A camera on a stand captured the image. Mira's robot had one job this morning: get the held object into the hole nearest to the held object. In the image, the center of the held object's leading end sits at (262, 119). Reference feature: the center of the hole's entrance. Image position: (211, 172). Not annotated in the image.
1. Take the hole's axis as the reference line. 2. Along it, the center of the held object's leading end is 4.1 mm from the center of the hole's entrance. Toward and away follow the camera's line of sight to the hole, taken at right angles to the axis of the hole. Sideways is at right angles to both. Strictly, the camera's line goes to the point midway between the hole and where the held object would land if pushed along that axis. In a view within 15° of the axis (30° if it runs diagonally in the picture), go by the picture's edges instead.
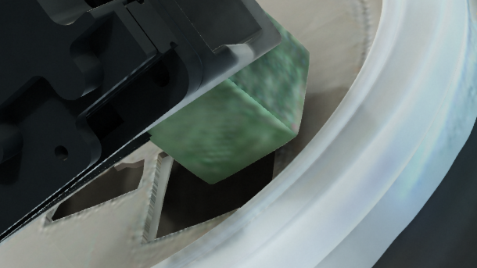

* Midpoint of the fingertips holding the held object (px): (214, 58)
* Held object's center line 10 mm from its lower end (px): (233, 96)
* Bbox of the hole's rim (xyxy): [140, 101, 279, 247]
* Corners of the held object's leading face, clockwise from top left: (229, 104), (314, 50), (301, 137), (210, 189)
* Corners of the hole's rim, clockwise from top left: (158, 153), (279, 101), (273, 194), (140, 247)
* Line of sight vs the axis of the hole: 58°
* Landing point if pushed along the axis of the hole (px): (271, 131)
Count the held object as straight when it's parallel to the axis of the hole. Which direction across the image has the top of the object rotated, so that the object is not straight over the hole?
Left
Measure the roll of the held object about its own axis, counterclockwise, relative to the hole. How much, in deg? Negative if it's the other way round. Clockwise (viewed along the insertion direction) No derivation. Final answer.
-7
